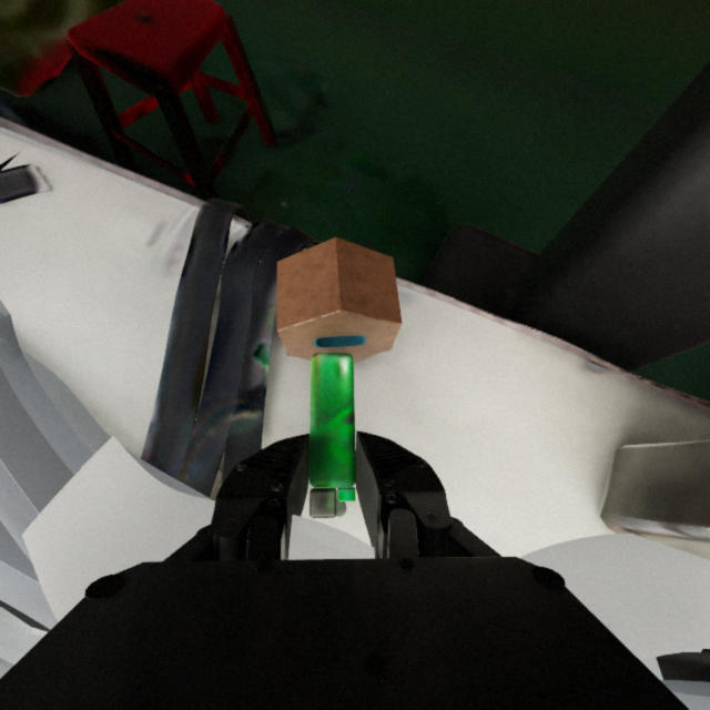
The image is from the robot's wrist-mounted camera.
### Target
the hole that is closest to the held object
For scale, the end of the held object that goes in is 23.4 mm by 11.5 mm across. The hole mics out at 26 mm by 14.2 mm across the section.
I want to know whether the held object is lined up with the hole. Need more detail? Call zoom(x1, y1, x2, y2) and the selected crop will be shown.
zoom(220, 290, 490, 560)
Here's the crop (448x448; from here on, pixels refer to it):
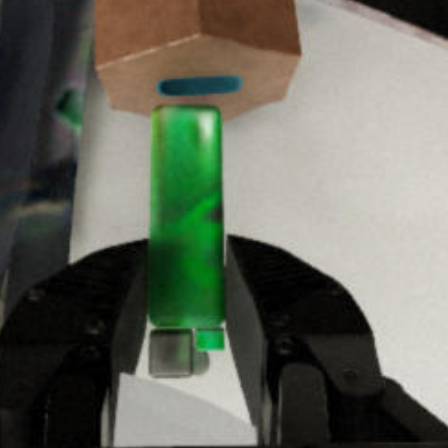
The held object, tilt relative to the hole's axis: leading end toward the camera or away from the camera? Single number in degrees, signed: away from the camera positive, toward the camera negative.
-4
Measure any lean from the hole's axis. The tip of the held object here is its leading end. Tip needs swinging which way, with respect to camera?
Away from the camera.
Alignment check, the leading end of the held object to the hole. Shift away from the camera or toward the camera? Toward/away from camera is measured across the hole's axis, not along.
Toward
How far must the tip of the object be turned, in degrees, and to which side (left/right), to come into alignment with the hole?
4 degrees, left
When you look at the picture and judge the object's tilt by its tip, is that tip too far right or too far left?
The tip is too far right.
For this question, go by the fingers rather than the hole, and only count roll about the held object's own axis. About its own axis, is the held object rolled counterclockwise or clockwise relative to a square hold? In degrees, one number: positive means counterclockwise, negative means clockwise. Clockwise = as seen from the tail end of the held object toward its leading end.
-2
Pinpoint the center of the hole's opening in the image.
[199, 86]
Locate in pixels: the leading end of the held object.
[186, 106]
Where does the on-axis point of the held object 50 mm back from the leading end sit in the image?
[184, 263]
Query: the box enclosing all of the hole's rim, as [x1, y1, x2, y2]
[158, 75, 240, 96]
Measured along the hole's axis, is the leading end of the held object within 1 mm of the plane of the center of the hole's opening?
No
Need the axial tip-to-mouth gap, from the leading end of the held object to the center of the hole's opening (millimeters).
6.0 mm
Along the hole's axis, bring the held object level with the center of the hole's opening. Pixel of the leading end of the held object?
[185, 90]
